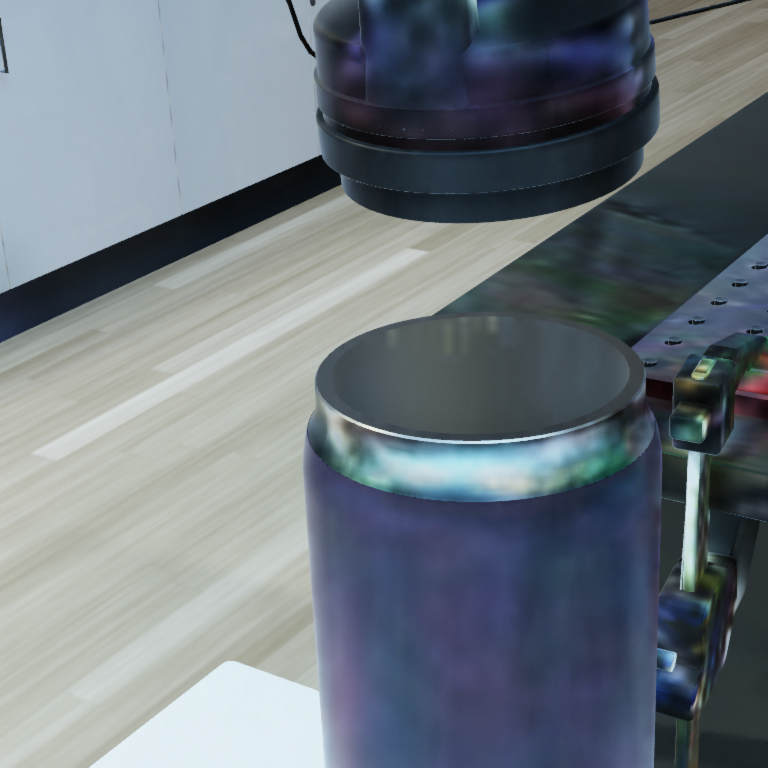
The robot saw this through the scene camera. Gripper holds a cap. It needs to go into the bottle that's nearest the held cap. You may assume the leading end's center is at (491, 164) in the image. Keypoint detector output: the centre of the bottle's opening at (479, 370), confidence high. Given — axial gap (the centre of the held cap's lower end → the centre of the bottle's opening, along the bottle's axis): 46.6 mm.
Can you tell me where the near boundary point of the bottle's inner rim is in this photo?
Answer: (479, 435)
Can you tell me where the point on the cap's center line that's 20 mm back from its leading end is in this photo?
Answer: (484, 79)
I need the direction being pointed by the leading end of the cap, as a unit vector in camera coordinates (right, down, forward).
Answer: [0.11, 0.88, 0.47]
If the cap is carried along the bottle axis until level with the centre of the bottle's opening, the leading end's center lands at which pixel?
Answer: (494, 351)
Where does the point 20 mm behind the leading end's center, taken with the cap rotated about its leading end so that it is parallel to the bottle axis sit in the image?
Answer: (489, 77)
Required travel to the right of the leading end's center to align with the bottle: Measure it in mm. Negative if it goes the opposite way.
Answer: -3.8
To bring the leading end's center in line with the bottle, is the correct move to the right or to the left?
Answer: Left
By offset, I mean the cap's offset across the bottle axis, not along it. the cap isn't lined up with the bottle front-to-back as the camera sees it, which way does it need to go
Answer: forward, toward the camera
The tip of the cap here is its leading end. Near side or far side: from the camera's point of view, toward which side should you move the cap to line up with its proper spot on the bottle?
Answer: Near side
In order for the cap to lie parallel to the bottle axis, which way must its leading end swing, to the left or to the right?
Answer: Left
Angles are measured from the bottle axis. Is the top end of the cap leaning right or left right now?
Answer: Left
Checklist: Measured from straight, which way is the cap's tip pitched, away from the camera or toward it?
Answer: The tip is pitched 5° away from the camera.
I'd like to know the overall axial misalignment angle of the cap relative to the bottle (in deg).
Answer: 6 deg
